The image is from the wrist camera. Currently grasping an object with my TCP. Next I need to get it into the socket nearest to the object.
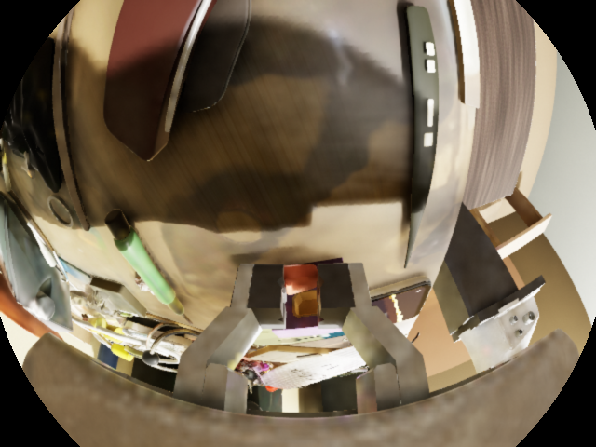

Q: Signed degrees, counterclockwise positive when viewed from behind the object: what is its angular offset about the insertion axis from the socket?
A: +13
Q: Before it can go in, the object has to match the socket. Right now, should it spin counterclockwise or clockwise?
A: clockwise
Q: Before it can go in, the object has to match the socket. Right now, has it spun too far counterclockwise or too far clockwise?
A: counterclockwise
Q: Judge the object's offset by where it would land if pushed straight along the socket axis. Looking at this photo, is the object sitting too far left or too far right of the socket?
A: It's sitting too far left.
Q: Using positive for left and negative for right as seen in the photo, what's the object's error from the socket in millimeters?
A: +3.0 mm
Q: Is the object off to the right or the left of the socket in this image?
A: The left
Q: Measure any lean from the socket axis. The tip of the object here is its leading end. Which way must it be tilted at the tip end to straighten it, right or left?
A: right
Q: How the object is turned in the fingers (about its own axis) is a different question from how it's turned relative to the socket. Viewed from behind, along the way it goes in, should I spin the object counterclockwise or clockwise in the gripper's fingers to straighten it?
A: clockwise
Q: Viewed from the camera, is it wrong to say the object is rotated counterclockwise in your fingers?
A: No
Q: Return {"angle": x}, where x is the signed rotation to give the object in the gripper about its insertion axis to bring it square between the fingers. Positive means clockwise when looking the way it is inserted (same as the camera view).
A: {"angle": 16}
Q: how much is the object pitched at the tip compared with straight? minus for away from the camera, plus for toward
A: -5°
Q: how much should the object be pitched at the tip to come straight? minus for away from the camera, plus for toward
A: +5°
